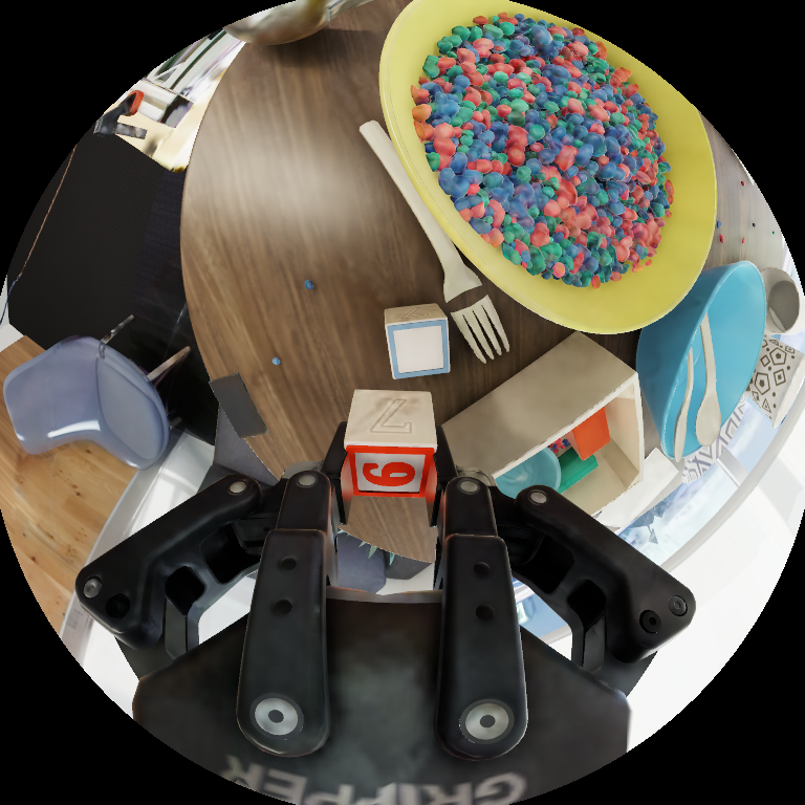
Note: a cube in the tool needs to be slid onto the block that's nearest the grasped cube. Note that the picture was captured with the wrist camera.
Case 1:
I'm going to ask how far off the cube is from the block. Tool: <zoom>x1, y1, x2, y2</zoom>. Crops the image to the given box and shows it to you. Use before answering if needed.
<zoom>270, 290, 500, 520</zoom>
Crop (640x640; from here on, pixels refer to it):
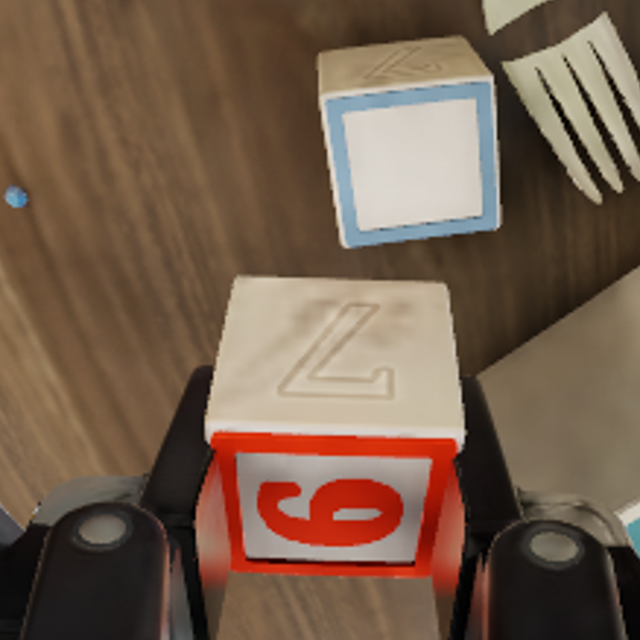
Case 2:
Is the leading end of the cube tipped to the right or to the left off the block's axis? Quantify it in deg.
Right, 4.9°
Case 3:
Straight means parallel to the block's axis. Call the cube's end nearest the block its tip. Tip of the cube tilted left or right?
Right
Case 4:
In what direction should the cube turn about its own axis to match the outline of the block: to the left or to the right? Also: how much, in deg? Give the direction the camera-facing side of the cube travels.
Left, 8.8°
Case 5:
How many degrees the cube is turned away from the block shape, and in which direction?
8.8° clockwise
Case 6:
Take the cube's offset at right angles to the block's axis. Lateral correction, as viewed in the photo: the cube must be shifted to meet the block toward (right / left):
Right
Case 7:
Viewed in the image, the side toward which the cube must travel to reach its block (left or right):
Right
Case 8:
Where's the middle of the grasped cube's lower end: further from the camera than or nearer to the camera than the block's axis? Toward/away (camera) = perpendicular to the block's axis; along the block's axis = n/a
Further
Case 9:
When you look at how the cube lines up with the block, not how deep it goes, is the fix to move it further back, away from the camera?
No
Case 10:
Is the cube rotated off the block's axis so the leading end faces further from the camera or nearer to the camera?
Nearer
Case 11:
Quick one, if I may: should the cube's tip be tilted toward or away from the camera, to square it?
Away
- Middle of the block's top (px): (416, 167)
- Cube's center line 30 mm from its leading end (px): (332, 514)
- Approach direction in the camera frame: [-0.08, -0.54, 0.84]
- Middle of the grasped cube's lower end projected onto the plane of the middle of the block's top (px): (330, 261)
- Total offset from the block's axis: 24 mm
